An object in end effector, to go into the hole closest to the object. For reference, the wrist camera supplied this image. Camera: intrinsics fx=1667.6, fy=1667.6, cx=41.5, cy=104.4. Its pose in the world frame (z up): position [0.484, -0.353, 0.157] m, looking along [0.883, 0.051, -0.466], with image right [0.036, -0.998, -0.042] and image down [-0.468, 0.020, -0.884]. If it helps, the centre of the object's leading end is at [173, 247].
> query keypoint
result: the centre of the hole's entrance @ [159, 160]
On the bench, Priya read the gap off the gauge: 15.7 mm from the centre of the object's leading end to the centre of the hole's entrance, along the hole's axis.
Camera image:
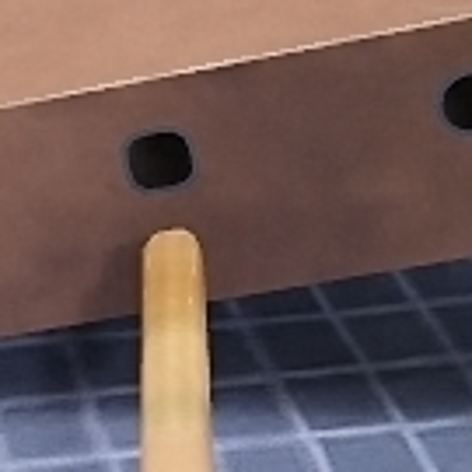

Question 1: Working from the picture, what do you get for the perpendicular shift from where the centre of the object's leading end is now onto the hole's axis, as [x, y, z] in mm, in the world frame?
[0.0, 1.4, 3.0]
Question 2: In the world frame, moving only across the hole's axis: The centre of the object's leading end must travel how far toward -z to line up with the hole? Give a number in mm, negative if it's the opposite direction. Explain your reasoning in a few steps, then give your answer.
Move to the right ≈ -1.3 mm, along [-0.01, -1.00, 0.02]
Move further from the camera ≈ -3.0 mm, along [0.00, -0.02, -1.00]
z: -1.3 × 0.02 + -3.0 × -1.0 = 3.0 mm
=> -3.0
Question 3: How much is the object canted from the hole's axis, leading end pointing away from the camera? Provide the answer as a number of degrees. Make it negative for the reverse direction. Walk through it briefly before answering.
If it were straight, the object would be seen about 33° from end-on
It's seen about 32° from end-on
Its back end leans 33 - 32 = 1° nearer to the camera, so its leading end points further from the camera
=> 1
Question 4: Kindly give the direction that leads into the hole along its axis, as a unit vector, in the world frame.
[1.00, -0.01, 0.00]
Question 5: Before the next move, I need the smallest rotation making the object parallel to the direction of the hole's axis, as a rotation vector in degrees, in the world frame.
[0, -1, 0]
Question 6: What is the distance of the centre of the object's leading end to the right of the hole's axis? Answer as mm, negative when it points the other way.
1.3
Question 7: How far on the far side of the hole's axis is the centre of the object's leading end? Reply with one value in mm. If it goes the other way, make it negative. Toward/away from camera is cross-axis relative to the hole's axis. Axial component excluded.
3.0
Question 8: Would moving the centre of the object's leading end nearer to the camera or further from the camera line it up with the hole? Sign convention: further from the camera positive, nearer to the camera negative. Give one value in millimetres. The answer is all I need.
-3.0
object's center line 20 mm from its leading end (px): [175, 342]
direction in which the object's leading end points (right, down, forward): [0.06, -0.45, 0.89]
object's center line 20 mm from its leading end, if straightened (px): [176, 345]
